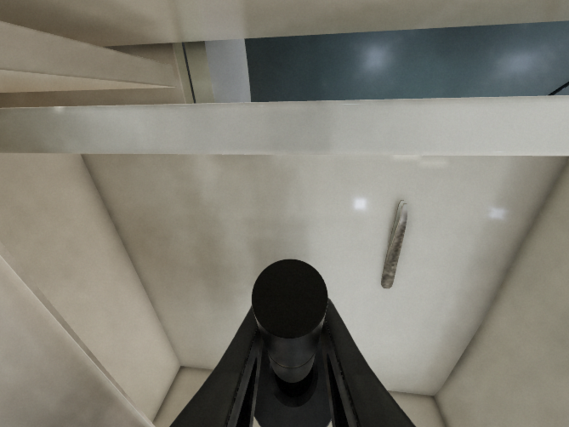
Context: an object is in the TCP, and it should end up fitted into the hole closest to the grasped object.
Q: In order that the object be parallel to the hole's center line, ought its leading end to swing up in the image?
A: yes
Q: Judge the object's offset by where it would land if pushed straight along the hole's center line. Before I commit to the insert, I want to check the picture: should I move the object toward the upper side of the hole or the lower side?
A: Move it toward the lower side in the picture.
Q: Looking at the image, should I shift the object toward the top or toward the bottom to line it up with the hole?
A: Shift it toward the bottom of the image.
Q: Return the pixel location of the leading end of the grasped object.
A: (292, 352)
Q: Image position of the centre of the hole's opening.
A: (293, 371)
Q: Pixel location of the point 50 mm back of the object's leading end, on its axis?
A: (290, 319)
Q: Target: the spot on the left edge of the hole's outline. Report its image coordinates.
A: (268, 371)
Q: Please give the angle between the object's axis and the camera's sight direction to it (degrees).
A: 11.8°
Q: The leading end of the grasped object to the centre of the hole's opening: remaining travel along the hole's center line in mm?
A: Can't tell exactly from nearly end-on: about 0 to 10 mm. A side view would help.
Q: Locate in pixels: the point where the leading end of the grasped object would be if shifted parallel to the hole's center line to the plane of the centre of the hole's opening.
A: (292, 353)
